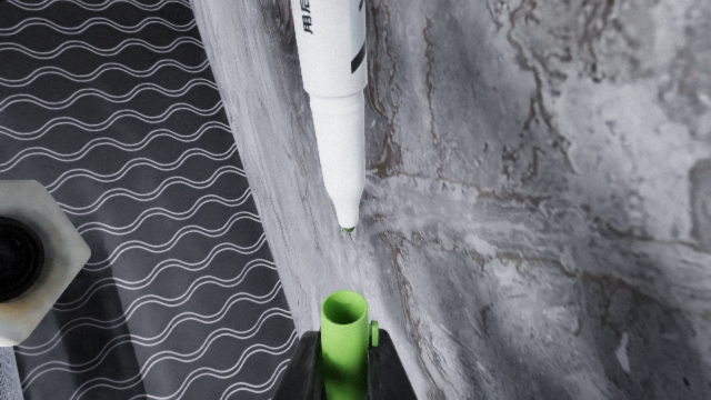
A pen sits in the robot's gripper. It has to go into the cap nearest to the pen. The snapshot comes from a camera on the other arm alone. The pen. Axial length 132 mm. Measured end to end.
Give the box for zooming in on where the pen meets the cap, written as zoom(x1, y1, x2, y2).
zoom(190, 50, 540, 400)
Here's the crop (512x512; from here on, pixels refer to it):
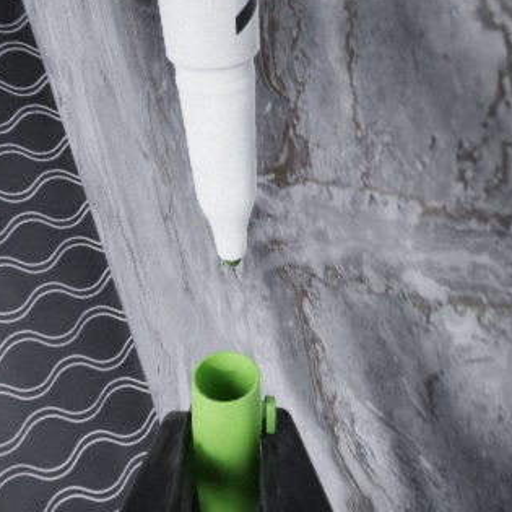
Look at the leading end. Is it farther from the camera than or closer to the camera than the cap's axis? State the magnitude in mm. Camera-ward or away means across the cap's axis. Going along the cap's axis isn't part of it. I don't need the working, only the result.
Farther, 4.6 mm
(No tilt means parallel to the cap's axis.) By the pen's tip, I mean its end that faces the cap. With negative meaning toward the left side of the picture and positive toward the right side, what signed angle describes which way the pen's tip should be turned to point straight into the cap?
-3°
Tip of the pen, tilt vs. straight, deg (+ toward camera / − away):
-7°
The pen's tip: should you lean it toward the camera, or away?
toward
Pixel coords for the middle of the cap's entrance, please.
(225, 376)
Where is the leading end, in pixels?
(233, 265)
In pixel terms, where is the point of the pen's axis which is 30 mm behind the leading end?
(215, 72)
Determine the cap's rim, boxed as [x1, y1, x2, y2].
[195, 353, 255, 400]
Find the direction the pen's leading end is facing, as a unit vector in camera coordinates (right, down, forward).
[0.06, 0.77, 0.63]
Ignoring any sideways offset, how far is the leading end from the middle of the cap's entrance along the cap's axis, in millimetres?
18.5 mm
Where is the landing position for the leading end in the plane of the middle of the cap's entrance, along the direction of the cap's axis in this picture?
(234, 354)
